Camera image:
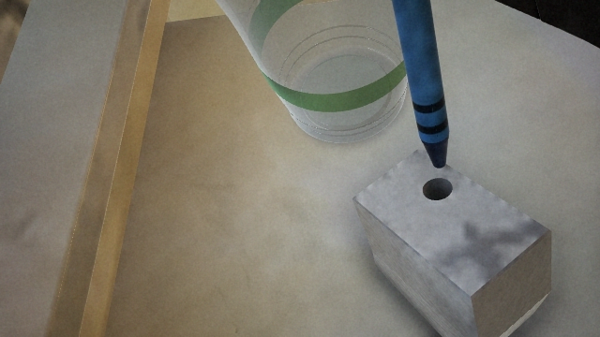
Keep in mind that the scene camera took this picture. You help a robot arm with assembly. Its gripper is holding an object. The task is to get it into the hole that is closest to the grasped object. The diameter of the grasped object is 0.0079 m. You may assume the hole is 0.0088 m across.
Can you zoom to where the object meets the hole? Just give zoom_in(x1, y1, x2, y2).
zoom_in(360, 70, 520, 230)
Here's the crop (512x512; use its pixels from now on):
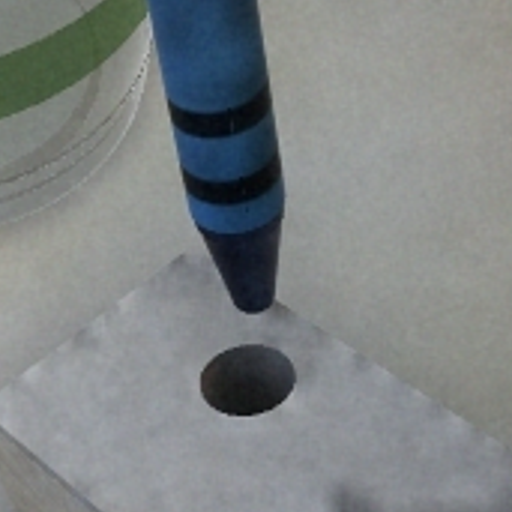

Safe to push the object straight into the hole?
Not yet. Move the object 0.20 cm left and 0.16 cm to the far side. Then guide it straight in.

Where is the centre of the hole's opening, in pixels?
(247, 379)

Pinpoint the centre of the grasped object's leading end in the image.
(254, 302)

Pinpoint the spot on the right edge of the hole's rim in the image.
(295, 370)

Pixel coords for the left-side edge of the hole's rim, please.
(199, 388)

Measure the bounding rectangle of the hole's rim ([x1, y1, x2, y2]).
[199, 344, 295, 416]

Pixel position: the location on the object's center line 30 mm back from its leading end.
(207, 33)

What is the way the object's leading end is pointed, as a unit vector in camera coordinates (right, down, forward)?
[0.30, 0.67, 0.68]

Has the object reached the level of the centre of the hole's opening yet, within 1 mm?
No

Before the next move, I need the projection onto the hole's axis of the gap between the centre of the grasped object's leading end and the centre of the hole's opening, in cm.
1.16 cm

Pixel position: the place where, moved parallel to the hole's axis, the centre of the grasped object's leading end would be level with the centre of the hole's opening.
(271, 388)

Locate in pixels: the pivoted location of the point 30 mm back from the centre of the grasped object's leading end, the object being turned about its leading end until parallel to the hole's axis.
(200, 32)

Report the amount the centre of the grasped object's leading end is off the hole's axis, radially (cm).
0.26 cm
